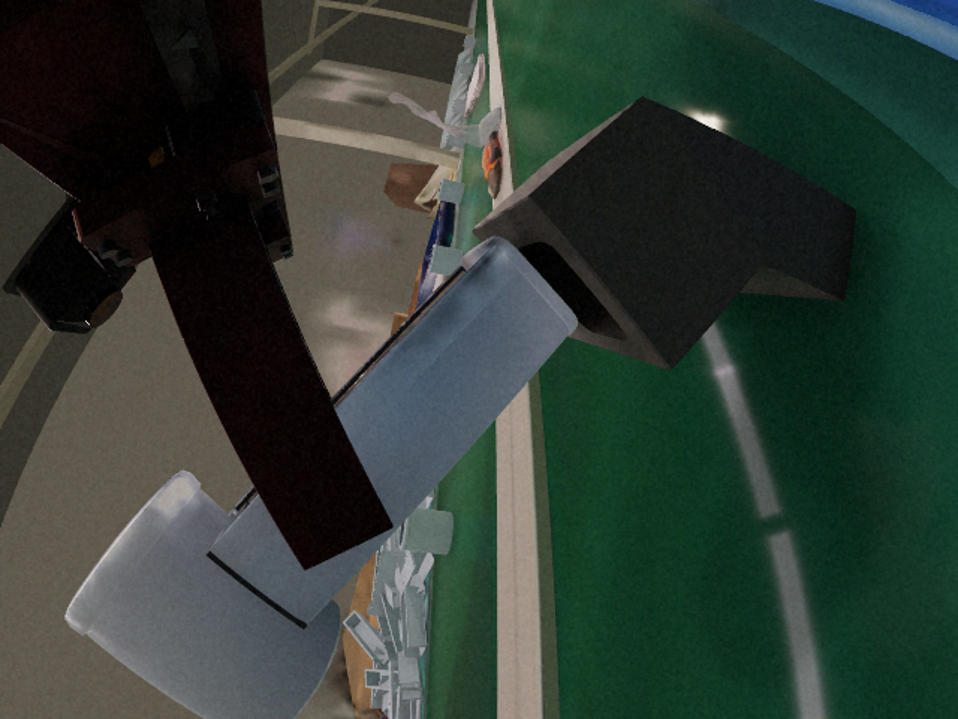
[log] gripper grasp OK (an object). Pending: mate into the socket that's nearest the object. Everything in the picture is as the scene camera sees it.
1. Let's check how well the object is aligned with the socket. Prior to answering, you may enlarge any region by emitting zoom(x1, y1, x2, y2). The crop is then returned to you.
zoom(180, 30, 770, 620)
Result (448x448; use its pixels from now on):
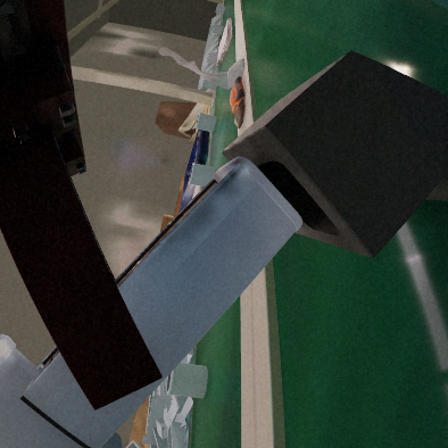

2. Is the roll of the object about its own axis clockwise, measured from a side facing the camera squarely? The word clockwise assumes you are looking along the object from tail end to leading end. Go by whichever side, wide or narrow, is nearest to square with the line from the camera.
Yes

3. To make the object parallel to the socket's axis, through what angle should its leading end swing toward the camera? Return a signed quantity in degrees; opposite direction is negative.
+11.8

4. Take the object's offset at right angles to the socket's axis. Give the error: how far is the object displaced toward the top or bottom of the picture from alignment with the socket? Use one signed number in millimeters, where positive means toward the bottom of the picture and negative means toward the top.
-10.1 mm

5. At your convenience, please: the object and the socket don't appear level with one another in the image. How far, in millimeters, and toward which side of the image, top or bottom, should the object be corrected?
Toward the bottom, 10.1 mm

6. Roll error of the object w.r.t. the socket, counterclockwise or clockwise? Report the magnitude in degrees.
Clockwise, 0.1°

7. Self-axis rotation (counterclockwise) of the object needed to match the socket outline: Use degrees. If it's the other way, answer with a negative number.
+0.1

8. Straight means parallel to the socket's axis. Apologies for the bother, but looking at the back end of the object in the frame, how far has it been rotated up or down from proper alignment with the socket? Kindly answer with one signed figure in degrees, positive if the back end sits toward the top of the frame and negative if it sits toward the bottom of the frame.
-3.1°

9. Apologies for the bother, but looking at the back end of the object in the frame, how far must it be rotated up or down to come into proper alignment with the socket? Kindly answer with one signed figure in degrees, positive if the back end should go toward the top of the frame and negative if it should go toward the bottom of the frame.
+3.1°

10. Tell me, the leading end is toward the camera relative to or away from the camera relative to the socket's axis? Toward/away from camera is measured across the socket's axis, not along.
Away

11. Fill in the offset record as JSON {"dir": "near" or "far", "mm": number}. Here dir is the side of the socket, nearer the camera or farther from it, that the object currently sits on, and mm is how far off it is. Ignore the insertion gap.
{"dir": "far", "mm": 6.7}
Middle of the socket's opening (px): (296, 198)
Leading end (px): (259, 194)
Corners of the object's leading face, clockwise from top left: (216, 169), (244, 151), (309, 224), (270, 228)
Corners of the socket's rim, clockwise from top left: (253, 165), (279, 159), (345, 238), (309, 228)
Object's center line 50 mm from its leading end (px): (163, 298)
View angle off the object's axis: 67.7°
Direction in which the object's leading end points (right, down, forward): [0.66, -0.72, 0.22]
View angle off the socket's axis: 75.9°
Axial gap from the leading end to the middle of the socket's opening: 7.2 mm
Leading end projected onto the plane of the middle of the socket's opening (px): (273, 181)
